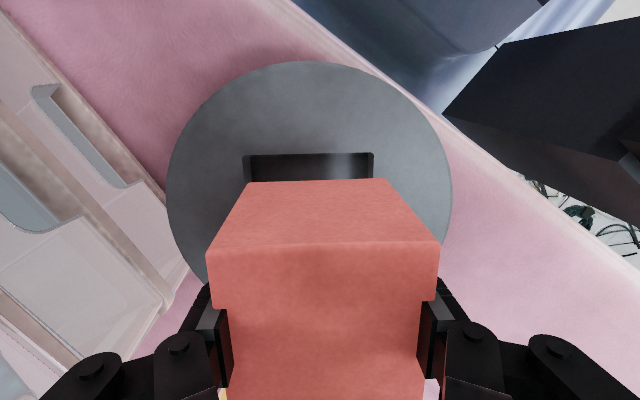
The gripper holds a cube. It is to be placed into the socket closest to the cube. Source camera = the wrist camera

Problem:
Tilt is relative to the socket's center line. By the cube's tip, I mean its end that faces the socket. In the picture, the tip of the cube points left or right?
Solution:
left
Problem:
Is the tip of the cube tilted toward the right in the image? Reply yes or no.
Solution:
no
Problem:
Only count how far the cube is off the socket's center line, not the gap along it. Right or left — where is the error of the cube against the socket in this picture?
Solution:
Right
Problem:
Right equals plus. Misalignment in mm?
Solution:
5.4 mm
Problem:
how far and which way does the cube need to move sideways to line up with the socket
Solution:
5.4 mm left
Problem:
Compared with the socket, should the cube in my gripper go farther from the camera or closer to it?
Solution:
It should go closer to the camera.
